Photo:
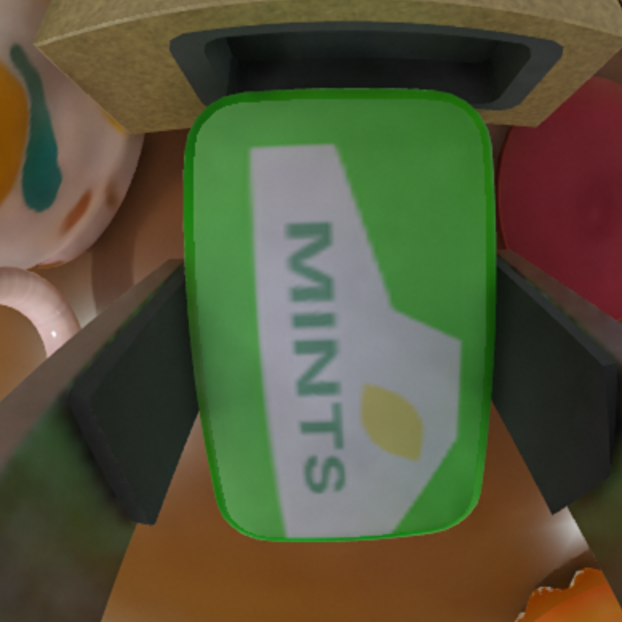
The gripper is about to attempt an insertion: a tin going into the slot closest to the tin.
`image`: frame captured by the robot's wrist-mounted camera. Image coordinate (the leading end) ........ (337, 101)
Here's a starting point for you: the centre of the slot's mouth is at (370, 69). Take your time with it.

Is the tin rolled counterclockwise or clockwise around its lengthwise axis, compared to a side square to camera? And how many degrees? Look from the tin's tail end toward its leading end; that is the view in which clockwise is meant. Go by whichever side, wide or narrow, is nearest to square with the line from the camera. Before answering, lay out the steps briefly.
Across its leading end, its midline runs from (224, 107) to (449, 104)
Square to the camera, that would run from (225, 107) to (449, 103)
So it's rolled about 1° clockwise
Final answer: 1 degree clockwise

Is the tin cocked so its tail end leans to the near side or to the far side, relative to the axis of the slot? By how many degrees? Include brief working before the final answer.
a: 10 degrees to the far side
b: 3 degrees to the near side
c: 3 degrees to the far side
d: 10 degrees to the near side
If it were straight, the tin would be seen about 61° from end-on
It's seen about 71° from end-on
Its tail end leans 71 - 61 = 10° to the far side, so its leading end points to the near side
Final answer: a

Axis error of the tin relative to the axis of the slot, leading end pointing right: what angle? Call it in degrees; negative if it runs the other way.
+1

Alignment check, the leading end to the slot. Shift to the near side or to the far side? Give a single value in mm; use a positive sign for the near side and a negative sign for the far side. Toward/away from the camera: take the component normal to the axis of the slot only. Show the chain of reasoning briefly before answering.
Leading end at (337, 101), slot at (370, 69)
Gap along the axis ≈ 3.0 mm
Pushed straight in, it lands at (337, 88)
Its miss has a component of 17.2 px to the far side
Scale that way ≈ 2.9 px/mm
Offset = 17.2 / 2.9 = 5.9 mm
Final answer: +5.9

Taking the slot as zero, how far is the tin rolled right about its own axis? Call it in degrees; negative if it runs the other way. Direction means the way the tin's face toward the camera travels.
0

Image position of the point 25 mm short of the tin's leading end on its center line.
(340, 237)

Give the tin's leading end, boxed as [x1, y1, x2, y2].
[210, 86, 464, 120]

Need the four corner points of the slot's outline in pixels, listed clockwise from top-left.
(198, 40), (538, 46), (493, 105), (230, 105)

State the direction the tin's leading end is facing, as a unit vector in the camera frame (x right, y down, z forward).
[-0.02, -1.00, -0.02]

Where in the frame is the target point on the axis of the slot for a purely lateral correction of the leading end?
(370, 84)

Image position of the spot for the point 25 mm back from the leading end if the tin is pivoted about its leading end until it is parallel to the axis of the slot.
(340, 235)
